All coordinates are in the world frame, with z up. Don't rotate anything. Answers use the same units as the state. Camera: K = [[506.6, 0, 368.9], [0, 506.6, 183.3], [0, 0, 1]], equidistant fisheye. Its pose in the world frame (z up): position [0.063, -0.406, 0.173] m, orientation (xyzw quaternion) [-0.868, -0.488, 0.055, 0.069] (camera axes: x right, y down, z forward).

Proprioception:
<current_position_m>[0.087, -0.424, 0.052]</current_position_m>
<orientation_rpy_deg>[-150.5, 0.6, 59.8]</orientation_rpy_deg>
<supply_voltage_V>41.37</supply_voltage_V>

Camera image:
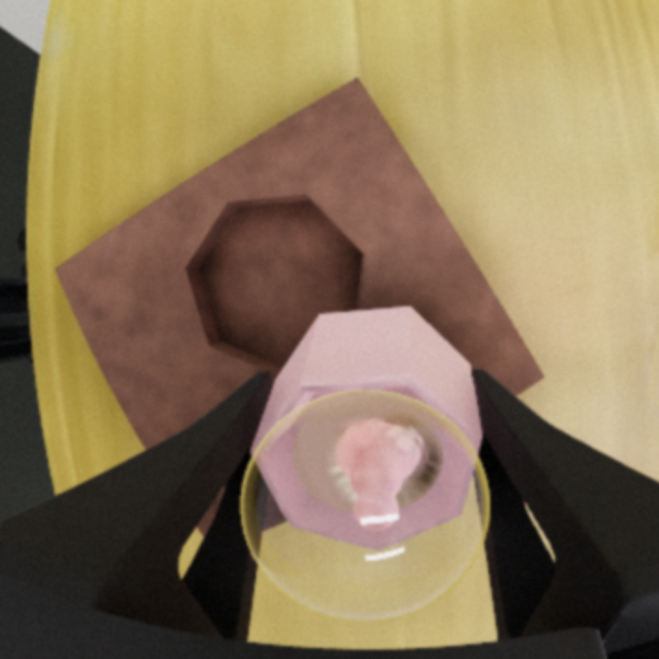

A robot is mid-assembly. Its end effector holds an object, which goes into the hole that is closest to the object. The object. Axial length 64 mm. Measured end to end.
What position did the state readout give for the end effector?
[0.087, -0.424, 0.052]
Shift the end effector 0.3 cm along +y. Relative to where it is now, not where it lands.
[0.000, 0.003, 0.000]
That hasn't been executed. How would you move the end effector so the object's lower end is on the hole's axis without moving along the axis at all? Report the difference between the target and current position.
[-0.038, -0.011, 0.000]
